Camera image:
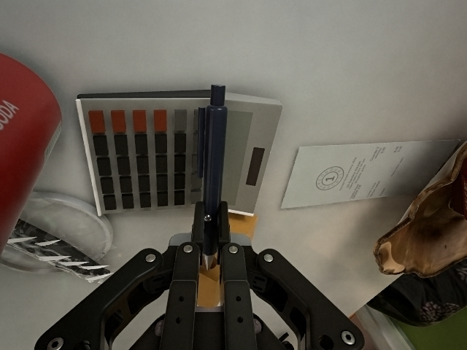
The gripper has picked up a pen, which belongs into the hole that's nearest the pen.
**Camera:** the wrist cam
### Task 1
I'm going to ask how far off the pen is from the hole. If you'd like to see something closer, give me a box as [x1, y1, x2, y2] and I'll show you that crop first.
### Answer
[160, 190, 260, 290]
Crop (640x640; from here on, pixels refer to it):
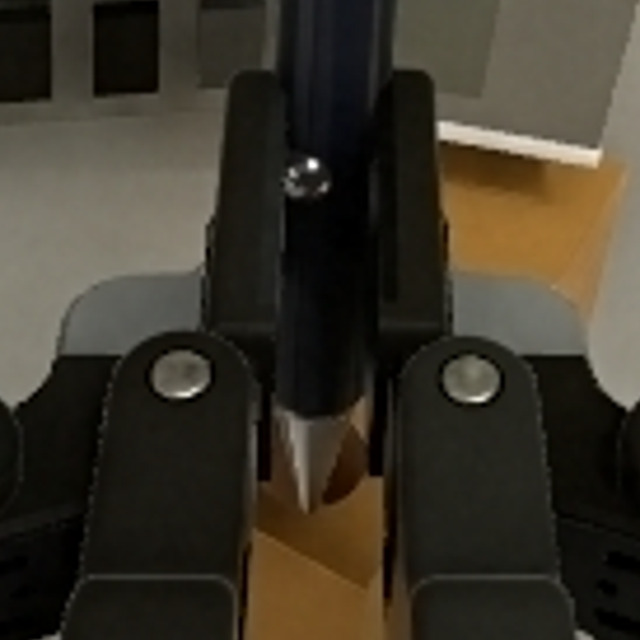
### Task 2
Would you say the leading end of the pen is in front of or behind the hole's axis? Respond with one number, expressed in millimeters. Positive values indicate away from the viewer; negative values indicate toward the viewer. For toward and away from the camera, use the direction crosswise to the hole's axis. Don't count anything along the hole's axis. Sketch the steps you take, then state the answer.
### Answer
Leading end at (309, 509), hole at (309, 456)
Gap along the axis ≈ 1.0 mm
Pushed straight in, it lands at (308, 513)
Its miss has a component of 57.0 px toward the viewer
Scale that way ≈ 7.2 px/mm
Offset = 57.0 / 7.2 = 7.9 mm
Answer: -7.9
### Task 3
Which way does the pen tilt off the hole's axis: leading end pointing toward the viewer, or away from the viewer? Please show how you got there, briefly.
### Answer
If it were straight, the pen would be seen about 32° from end-on
It's seen about 44° from end-on
Its rear end leans 44 - 32 = 12° away from the viewer, so its leading end points toward the viewer
Answer: Toward
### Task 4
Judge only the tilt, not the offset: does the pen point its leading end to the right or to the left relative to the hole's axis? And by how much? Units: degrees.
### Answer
2° right
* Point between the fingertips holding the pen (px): (328, 136)
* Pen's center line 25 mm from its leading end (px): (318, 349)
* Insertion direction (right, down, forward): [-0.11, 0.78, 0.61]
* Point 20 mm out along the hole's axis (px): (319, 357)
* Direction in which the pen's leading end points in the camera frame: [-0.08, 0.89, 0.44]
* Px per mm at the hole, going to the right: 8.0
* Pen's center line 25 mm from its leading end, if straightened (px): (321, 383)
